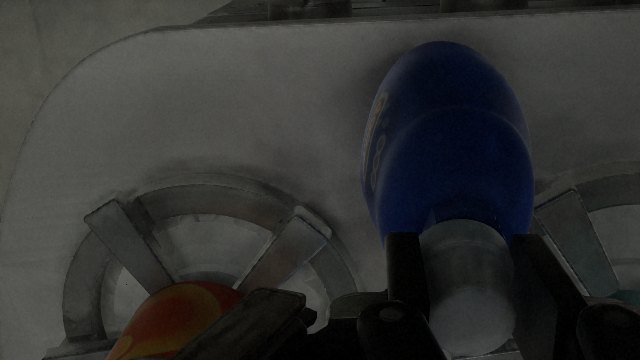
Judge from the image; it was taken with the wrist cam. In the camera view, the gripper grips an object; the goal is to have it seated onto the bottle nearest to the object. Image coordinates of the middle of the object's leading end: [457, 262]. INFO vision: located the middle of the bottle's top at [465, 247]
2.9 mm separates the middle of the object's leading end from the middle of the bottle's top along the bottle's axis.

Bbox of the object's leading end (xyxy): [406, 218, 510, 304]
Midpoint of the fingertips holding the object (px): [460, 271]
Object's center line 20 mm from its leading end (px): [469, 313]
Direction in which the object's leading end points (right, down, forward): [0.04, -0.45, 0.89]
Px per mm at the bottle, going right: 4.2
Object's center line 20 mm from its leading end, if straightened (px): [467, 302]
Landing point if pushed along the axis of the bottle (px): [456, 257]
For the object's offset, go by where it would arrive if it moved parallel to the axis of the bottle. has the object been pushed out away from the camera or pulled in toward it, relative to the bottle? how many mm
pushed out away from the camera, 2.1 mm
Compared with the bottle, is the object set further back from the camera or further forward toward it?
Further back
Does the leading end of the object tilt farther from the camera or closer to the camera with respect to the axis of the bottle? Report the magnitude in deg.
Closer, 8°
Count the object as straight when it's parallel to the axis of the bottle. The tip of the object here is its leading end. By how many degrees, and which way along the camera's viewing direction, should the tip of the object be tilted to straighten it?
8° away from the camera
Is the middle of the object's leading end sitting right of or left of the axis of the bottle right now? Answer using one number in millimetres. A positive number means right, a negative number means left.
-2.7
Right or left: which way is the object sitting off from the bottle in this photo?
left
